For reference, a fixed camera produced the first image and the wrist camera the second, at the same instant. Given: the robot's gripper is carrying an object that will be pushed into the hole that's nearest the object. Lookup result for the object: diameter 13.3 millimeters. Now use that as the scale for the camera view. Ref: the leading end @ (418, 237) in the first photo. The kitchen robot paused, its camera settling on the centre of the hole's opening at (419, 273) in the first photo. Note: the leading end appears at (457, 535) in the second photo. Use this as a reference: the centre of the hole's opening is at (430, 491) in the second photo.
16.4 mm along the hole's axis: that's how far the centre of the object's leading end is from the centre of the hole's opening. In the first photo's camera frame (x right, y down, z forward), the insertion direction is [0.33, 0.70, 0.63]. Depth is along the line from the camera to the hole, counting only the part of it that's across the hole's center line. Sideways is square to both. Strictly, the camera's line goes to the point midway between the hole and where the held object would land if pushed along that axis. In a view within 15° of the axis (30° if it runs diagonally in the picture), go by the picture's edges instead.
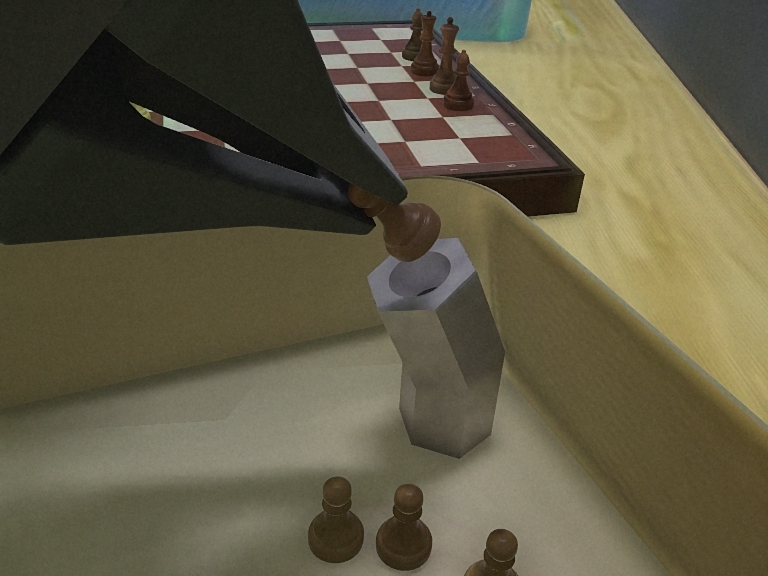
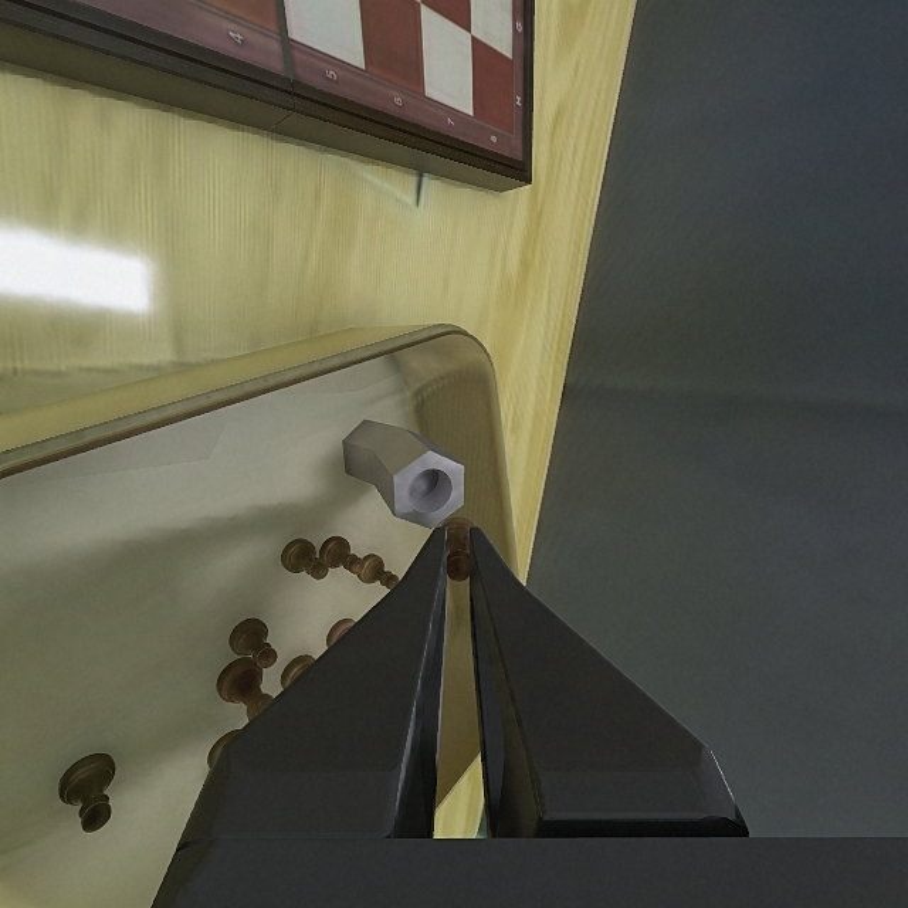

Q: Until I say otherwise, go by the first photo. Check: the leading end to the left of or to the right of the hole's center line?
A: Right
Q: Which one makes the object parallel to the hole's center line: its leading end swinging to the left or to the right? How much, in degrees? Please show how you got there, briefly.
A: Leading end at (418, 237)
10 mm back along its center line: (387, 212)
If it were straight, that would be at (403, 201)
The difference has a component of 19.2 px to the left
At about 4.84 px/mm, that's 19.2 / 4.84 = 4.0 mm
Its rear end leans asin(4.0 / 10) = 24° that way, so its leading end points to the right
=> 24° left
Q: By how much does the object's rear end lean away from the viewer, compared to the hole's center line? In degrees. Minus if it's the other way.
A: -1
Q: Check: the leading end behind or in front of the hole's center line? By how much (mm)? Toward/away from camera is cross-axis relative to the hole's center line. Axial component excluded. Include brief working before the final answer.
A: The first photo: leading end at (418, 237), hole at (419, 273)
The second photo: leading end at (457, 535), hole at (430, 491)
Let g be the gap along the axis, d the offset away from the first photo's camera, and s the offset to the right in the first photo
s ≈ 2.9 mm
In the first photo it looks 7.3 mm out along the axis: 0.78 g + 0.63 d - 0.01 s = 7.3
In the second photo it looks 15.5 mm out along the axis: 0.5 g - 0.68 d + 0.54 s = 15.5
Solving: g = 16.3 mm, d = -8.5 mm
=> 8.5 mm in front
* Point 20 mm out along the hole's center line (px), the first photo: (391, 209)
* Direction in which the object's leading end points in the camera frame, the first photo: [0.67, 0.48, 0.57]
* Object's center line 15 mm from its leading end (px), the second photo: (457, 563)
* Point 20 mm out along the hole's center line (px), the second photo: (453, 516)
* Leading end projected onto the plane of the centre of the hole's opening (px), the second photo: (438, 513)
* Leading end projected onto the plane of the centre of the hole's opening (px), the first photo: (439, 290)
